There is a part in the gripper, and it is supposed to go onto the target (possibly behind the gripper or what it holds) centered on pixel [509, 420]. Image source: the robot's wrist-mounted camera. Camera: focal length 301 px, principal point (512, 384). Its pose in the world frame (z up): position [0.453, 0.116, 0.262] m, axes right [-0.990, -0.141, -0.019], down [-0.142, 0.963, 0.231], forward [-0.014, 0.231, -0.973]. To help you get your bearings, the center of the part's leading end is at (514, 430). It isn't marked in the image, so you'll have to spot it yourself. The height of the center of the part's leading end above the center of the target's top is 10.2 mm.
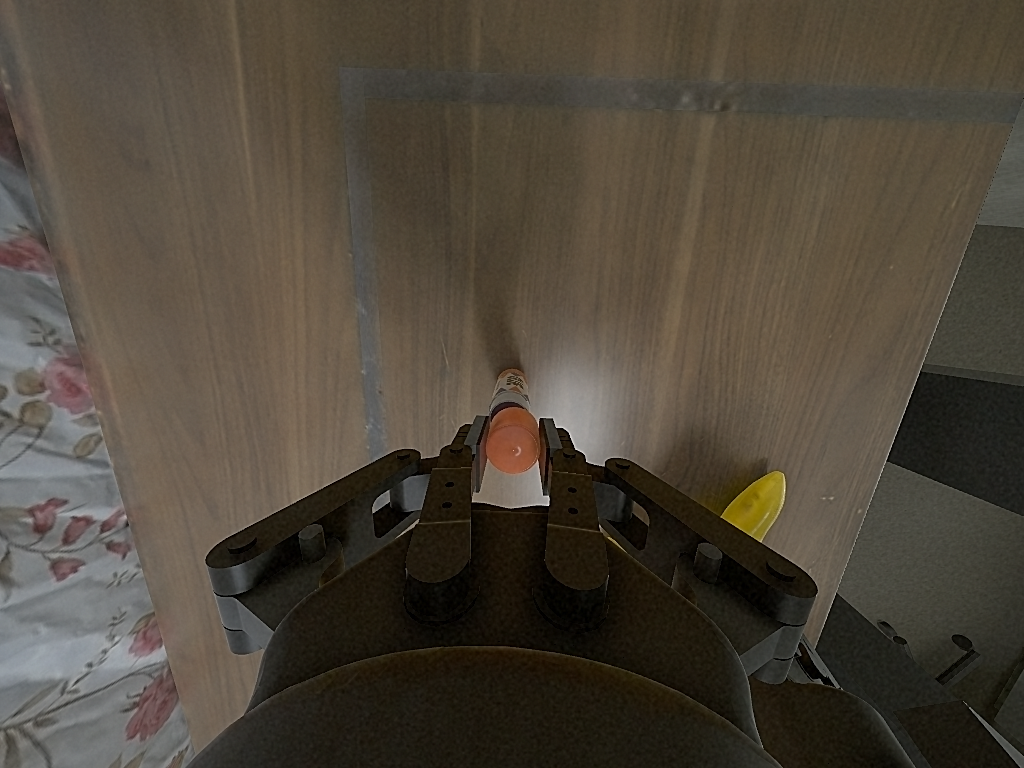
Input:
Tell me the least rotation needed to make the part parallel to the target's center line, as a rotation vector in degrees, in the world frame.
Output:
[0, -1, 0]

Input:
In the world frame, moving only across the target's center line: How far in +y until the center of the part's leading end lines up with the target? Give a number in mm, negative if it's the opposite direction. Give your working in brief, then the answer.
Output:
Move right ≈ -3.2 mm, along [-1.00, -0.09, 0.00]
Move away from the camera ≈ -2.0 mm, along [-0.09, 1.00, 0.00]
y: -3.2 × -0.09 + -2.0 × 1.0 = -1.7 mm
Answer: -1.7

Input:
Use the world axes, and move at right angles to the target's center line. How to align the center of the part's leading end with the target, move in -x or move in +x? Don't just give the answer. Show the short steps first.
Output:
Move right ≈ -3.2 mm, along [-1.00, -0.09, 0.00]
Move away from the camera ≈ -2.0 mm, along [-0.09, 1.00, 0.00]
x: -3.2 × -1.0 + -2.0 × -0.09 = 3.4 mm
Answer: +x

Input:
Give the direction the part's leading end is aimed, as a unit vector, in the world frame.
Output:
[-0.01, 0.00, -1.00]

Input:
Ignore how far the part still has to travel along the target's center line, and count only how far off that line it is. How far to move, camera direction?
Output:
2.0 mm toward the camera.

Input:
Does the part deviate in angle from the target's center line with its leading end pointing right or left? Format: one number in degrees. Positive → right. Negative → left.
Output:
1

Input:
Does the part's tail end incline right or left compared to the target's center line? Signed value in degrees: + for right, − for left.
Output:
-1

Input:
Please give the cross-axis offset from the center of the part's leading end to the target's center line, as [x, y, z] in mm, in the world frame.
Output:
[3.4, -1.7, 0.0]

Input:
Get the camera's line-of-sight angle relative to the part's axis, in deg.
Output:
22

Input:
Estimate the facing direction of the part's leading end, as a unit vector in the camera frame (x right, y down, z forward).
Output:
[0.03, -0.23, 0.97]

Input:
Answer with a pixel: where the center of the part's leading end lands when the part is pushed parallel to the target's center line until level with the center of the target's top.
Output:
(514, 423)

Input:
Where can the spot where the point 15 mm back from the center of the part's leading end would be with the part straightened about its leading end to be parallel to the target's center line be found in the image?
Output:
(513, 441)
